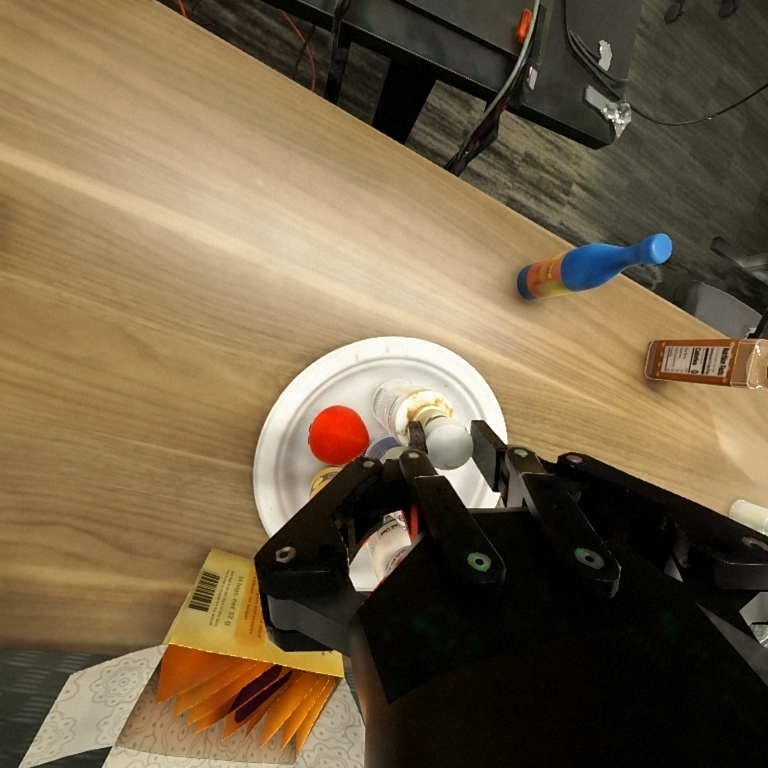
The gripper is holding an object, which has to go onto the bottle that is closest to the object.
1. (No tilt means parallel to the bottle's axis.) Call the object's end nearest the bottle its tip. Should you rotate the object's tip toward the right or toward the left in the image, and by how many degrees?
Toward the left, 13.1°
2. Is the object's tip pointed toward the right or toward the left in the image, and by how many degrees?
Toward the right, 13.1°
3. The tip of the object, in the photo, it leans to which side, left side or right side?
right
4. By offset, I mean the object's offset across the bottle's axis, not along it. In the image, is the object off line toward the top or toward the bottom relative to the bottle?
Toward the bottom
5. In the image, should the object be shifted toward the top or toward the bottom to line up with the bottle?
Toward the top
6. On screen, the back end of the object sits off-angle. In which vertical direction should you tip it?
Up
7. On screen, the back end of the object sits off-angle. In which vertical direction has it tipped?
Down
